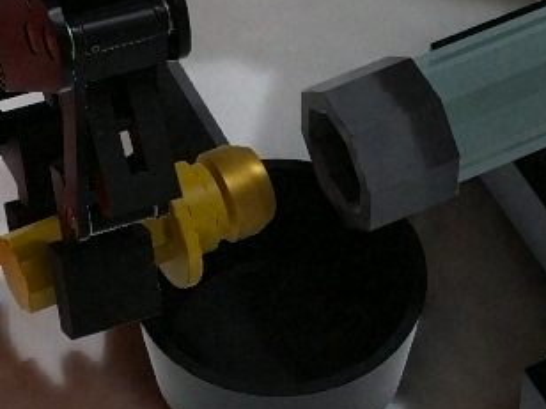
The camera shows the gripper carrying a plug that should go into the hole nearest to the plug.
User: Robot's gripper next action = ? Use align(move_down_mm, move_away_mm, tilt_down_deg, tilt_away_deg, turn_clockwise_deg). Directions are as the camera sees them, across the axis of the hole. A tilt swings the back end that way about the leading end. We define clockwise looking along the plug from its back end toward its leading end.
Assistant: align(1.6, 0.8, 1, 1, 0)
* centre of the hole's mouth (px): [334, 161]
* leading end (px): [259, 182]
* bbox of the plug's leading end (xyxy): [241, 143, 278, 220]
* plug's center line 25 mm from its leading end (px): [142, 226]
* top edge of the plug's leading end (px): [244, 143]
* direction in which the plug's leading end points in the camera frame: [0.87, -0.35, 0.34]
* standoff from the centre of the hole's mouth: 16 mm
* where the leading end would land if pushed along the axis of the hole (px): [332, 153]
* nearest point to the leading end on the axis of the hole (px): [261, 190]
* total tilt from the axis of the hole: 1°
